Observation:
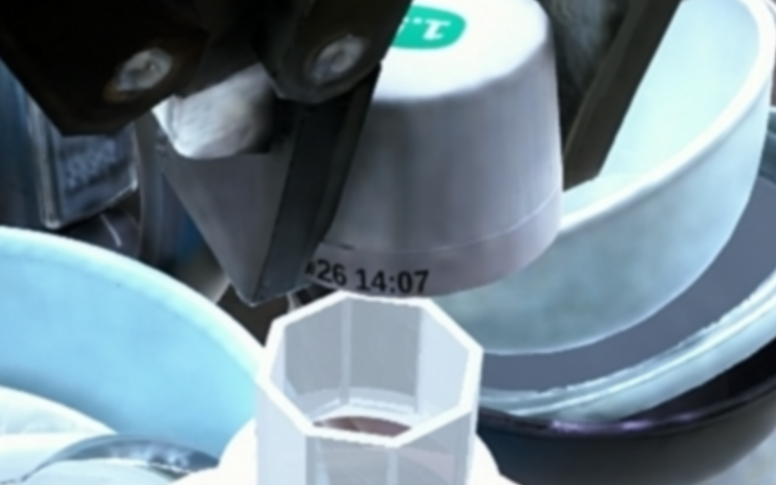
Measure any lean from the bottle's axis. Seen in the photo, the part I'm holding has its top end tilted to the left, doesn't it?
Yes
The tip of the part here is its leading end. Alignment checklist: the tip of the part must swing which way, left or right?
left
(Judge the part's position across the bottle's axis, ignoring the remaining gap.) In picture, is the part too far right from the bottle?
Yes
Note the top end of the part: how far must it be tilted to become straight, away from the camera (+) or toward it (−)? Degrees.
-7°
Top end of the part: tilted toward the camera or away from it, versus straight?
Away
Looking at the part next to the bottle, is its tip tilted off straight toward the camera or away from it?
Its tip is tilted off toward the camera.
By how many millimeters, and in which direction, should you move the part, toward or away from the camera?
2.3 mm toward the camera
